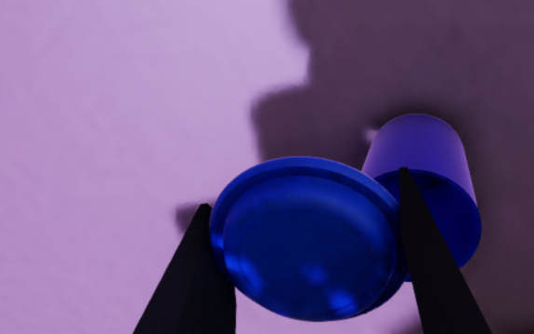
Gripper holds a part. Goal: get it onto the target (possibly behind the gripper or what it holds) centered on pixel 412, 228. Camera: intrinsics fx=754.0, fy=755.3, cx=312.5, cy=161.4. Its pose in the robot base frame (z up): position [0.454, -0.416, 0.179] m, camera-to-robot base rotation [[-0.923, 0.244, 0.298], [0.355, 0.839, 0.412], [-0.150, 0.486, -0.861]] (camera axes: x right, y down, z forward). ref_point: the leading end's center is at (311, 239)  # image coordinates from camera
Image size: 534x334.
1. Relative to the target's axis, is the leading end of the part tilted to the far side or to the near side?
Near side

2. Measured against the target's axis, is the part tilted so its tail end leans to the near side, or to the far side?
Far side

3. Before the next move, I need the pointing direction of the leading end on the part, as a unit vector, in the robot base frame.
[-0.03, -0.07, -1.00]

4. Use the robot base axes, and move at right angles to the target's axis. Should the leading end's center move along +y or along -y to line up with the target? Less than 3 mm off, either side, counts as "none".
+y

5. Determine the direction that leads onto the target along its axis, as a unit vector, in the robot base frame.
[0.00, 0.00, -1.00]

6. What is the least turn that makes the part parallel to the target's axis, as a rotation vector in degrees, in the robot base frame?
[4, -2, 0]

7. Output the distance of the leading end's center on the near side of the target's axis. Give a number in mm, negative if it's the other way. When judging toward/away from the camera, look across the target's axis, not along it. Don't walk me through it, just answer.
13

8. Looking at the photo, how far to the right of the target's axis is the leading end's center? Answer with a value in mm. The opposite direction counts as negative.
-20

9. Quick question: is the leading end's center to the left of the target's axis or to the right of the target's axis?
Left

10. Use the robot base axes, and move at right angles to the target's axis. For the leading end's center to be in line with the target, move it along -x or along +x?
-x
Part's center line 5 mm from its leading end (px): (306, 256)
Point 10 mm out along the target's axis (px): (410, 254)
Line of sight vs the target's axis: 34°
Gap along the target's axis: 29 mm
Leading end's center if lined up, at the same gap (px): (406, 311)
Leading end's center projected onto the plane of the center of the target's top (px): (330, 164)
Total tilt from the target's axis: 4°
